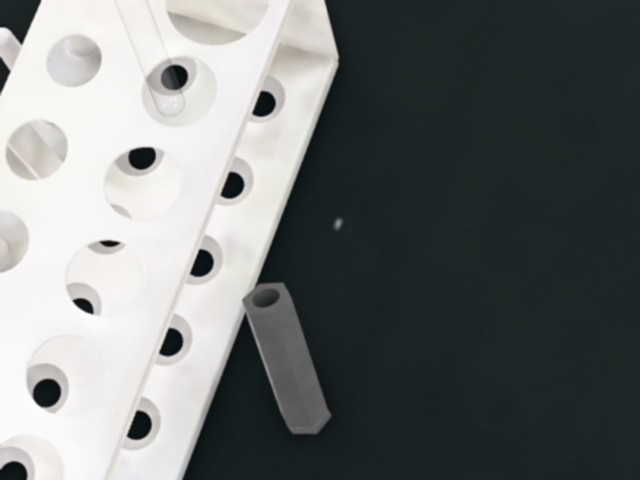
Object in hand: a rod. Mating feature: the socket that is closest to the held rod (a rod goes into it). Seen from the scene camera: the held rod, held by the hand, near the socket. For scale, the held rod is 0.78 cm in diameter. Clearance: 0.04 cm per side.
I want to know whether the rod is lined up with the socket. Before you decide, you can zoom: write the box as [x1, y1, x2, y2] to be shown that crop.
[30, 30, 400, 400]
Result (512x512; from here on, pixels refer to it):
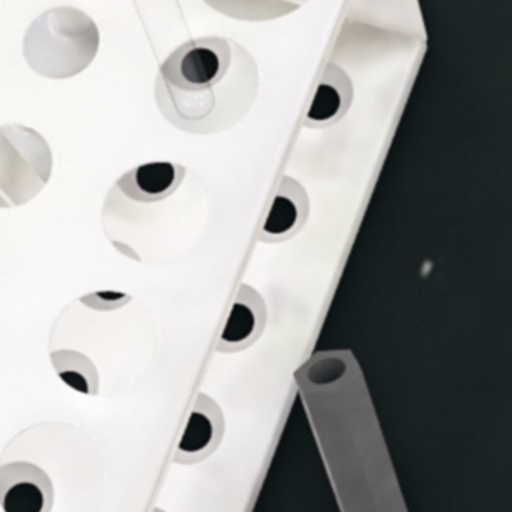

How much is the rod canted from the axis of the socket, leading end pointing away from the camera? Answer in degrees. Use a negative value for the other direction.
6

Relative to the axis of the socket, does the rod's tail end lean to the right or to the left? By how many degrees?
1 degree left

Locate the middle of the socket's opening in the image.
(326, 370)

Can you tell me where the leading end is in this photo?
(198, 112)

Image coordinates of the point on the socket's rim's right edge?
(345, 364)

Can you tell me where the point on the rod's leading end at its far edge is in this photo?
(195, 102)

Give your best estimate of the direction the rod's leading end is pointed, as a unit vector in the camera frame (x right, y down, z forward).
[0.23, 0.70, 0.67]

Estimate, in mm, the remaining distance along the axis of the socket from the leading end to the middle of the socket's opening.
71 mm

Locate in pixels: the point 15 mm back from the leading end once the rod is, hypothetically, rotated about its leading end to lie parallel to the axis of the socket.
(175, 47)

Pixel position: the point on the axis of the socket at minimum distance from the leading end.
(234, 98)

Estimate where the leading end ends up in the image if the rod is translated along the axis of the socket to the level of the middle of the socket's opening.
(294, 384)

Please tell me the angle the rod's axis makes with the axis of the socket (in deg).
6
